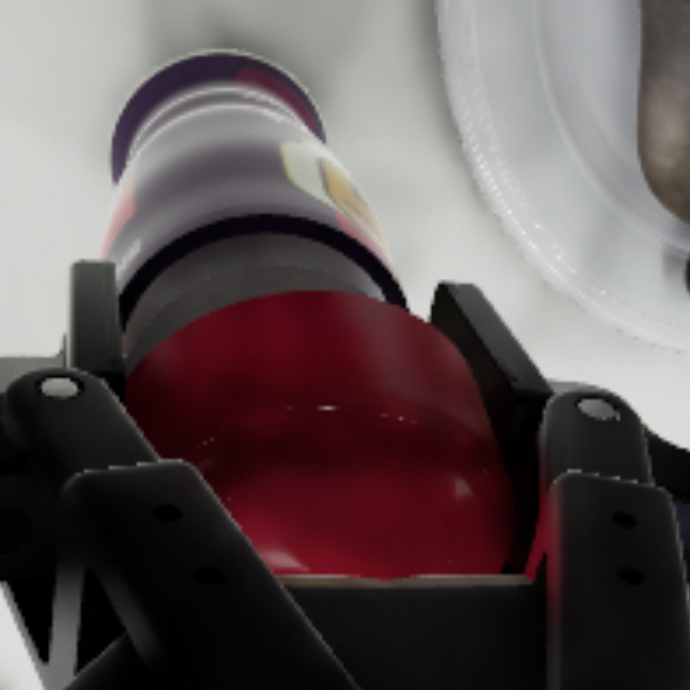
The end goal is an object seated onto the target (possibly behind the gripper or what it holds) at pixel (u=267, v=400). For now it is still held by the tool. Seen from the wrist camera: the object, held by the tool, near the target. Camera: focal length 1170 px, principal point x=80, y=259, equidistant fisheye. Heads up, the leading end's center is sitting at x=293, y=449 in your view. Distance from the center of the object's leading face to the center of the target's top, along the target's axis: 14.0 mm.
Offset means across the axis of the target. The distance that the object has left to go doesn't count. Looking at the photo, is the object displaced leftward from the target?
No
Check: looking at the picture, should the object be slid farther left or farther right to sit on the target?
Farther left
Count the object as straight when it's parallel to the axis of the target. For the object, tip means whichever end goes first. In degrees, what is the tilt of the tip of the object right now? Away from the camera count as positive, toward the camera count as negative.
-8.3°
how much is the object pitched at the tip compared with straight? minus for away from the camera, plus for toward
+8.3°
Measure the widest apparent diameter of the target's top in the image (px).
295 px
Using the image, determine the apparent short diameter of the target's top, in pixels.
249 px
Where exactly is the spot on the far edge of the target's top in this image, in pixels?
x=290, y=517
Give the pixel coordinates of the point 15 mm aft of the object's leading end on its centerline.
x=308, y=530
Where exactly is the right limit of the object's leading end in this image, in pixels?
x=480, y=410
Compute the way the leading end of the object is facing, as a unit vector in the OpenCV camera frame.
[0.02, -0.53, 0.85]
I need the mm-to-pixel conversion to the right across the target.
7.1
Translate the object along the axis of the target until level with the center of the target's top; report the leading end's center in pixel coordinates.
x=282, y=395
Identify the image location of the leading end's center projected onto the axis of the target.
x=277, y=454
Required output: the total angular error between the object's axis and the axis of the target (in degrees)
8.3 degrees
